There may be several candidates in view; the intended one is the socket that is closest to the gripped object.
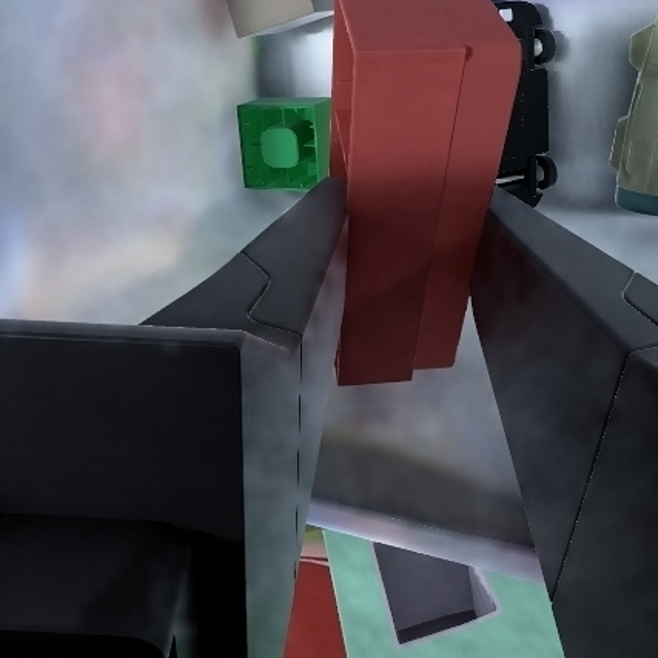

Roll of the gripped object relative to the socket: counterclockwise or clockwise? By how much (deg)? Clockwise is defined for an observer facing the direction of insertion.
Clockwise, 6°
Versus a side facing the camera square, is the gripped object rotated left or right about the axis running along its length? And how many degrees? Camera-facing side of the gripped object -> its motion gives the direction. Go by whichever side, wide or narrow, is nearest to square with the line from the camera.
Right, 15°
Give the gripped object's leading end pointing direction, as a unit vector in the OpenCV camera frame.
[-0.02, 0.79, 0.61]
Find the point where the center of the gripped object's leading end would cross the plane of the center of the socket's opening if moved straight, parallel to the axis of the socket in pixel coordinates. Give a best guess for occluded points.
(426,544)
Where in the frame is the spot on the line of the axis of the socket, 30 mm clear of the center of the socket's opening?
(415,490)
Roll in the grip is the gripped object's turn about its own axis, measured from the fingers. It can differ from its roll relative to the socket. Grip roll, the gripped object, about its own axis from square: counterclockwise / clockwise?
Counterclockwise
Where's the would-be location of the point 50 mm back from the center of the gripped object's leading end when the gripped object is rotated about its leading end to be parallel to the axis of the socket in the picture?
(338,94)
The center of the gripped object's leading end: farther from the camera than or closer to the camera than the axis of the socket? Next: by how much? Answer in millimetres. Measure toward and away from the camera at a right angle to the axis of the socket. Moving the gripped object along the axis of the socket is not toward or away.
Farther, 7 mm
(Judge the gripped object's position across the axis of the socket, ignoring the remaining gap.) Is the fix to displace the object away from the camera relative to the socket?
No
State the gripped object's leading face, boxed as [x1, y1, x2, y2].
[324, 286, 453, 387]
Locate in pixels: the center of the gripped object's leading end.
(385,333)
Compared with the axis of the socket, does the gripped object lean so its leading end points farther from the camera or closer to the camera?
Farther
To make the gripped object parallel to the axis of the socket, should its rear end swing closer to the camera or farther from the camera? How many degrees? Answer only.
Farther, 11°
